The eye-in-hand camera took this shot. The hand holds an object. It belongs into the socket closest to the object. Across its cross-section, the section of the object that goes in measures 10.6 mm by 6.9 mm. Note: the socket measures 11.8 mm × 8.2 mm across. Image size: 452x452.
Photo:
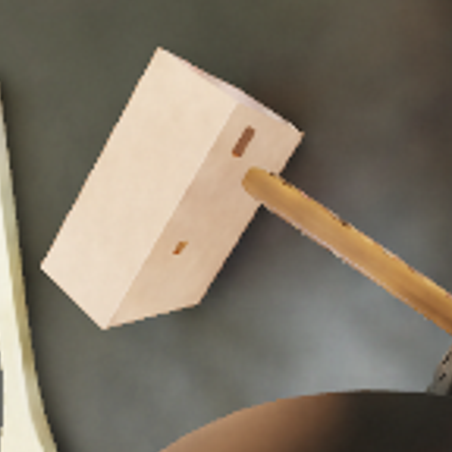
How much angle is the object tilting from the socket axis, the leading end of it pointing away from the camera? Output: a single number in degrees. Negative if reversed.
-4

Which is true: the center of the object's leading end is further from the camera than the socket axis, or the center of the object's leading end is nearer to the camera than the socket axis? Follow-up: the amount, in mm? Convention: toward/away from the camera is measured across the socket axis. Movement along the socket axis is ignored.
Can't tell exactly from this view: probably between 7.0 mm nearer and 4.0 mm further. I'd look again from closer, or from another side.

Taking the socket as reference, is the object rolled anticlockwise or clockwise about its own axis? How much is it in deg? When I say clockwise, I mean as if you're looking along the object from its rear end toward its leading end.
Hard to tell from this view: somewhere between 16° clockwise and 32° anticlockwise. I'd look again from closer, or from another side.

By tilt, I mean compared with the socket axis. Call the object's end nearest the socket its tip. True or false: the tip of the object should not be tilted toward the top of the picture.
False

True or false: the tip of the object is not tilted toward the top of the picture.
True
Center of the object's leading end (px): (248, 174)
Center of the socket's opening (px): (243, 142)
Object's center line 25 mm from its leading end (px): (307, 215)
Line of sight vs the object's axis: 69°
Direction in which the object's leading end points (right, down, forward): [-0.79, -0.56, 0.25]
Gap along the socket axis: 9.8 mm
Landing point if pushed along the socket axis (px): (227, 159)
